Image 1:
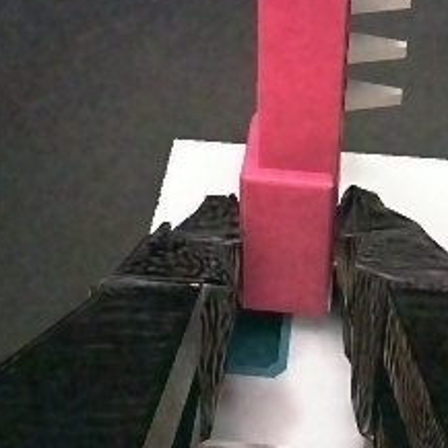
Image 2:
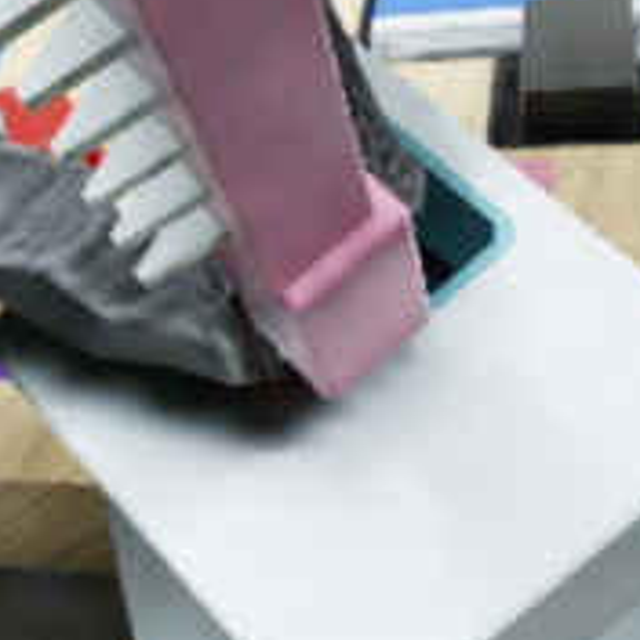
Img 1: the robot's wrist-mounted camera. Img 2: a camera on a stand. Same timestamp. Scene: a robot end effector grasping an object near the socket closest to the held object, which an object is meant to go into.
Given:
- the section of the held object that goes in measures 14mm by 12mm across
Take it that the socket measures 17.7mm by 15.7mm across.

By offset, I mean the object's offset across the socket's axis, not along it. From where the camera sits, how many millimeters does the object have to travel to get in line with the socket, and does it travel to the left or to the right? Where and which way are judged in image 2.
5.5 mm, to the right
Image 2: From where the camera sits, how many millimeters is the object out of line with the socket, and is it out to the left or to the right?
5.5 mm, to the left
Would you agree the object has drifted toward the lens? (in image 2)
Yes
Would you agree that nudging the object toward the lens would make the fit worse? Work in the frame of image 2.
Yes
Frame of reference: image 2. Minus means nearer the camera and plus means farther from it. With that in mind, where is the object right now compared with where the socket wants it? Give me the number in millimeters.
-7.7 mm
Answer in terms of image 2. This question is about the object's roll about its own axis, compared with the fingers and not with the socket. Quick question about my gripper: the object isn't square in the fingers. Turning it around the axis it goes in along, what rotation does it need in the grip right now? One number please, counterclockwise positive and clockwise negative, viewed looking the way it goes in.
5°
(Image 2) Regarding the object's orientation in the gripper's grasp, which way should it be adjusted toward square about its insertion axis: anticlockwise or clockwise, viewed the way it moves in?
Anticlockwise
